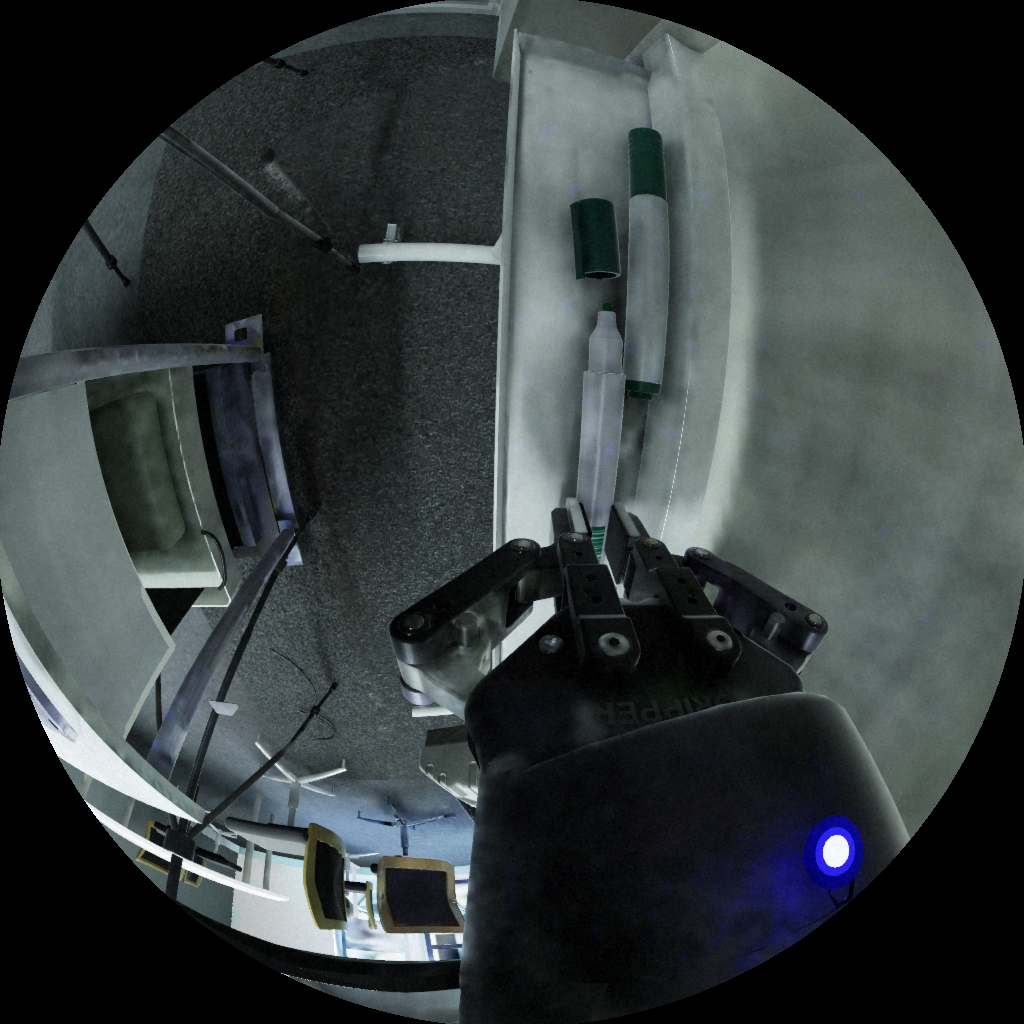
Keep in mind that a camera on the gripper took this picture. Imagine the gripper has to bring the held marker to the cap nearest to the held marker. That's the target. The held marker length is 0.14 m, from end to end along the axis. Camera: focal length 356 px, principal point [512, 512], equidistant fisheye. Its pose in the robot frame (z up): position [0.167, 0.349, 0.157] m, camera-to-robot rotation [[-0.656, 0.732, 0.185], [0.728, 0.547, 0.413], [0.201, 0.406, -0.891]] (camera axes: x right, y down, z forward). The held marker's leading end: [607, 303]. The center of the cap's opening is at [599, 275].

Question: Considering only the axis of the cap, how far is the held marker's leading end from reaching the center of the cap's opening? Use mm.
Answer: 12 mm
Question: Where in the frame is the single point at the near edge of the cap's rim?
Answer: [599, 271]
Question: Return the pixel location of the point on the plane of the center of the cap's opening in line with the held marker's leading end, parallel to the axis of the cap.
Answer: [605, 275]
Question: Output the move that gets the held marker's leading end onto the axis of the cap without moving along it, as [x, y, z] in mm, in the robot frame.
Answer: [1.4, -1.4, -1.4]
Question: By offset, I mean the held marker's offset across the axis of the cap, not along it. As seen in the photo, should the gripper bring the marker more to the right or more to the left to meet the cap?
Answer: It should bring it more to the left.
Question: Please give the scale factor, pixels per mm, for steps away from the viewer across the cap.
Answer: 0.5
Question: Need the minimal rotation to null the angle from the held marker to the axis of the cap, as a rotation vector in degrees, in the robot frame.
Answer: [-1, 1, 5]
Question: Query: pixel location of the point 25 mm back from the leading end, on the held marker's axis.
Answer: [605, 361]
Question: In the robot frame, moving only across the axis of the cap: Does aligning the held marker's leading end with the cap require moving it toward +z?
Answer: no
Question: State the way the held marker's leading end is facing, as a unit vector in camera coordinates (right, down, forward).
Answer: [0.01, -0.92, -0.39]
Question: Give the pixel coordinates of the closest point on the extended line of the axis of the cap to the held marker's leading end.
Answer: [601, 303]
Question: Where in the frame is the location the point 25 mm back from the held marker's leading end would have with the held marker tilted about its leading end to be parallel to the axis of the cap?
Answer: [609, 361]
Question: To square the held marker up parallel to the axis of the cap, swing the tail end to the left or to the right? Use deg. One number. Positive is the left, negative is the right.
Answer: -4
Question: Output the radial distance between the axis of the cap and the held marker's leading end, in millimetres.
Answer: 2 mm
